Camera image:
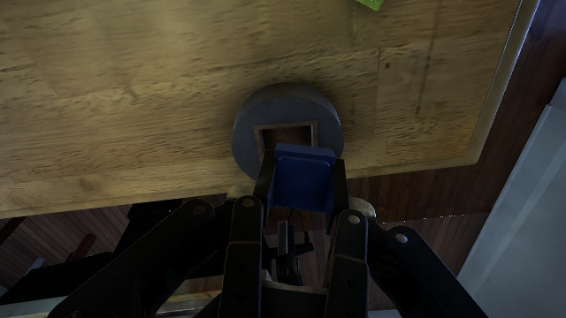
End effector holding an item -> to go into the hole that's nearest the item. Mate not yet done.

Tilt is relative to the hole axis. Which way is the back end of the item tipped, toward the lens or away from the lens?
Toward the lens

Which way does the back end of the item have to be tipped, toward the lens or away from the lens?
Away from the lens

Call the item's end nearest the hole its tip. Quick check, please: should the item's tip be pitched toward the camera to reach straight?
Yes

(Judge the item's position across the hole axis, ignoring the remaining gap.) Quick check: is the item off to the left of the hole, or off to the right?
It's off to the right.

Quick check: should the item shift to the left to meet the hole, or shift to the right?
It should shift to the left.

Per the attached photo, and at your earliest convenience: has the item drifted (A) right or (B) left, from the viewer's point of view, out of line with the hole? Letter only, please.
A

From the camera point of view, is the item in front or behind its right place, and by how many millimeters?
Behind, 3 mm

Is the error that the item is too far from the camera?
Yes

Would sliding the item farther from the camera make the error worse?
Yes

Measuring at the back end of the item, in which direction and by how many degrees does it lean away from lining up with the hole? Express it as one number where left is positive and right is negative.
+3°

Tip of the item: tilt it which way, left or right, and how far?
3° to the left

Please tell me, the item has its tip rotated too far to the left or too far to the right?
Too far to the right.

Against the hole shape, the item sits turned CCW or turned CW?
CW
